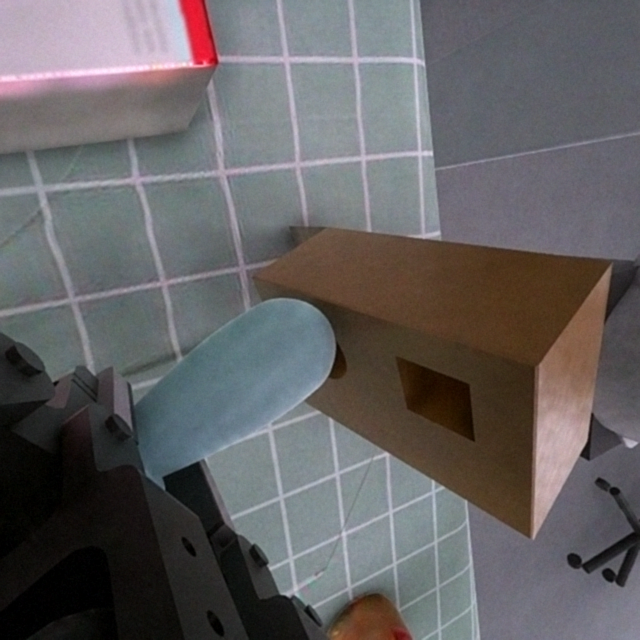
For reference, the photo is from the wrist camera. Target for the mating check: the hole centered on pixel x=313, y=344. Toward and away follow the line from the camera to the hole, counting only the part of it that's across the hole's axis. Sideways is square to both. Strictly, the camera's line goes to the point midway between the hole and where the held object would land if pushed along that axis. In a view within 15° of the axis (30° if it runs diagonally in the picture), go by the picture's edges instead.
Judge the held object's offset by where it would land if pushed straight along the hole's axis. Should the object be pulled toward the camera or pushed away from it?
pushed

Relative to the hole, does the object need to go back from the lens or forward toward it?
Back from the lens, 20.9 mm.

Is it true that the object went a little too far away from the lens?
No

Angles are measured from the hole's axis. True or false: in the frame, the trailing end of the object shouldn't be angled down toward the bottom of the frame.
False

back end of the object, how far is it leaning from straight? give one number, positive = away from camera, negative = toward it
+5.8°

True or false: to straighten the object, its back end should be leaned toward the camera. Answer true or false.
true

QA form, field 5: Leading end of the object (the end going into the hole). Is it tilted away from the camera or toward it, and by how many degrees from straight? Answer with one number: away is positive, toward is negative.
-5.8°

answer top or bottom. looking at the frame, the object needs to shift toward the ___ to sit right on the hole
bottom
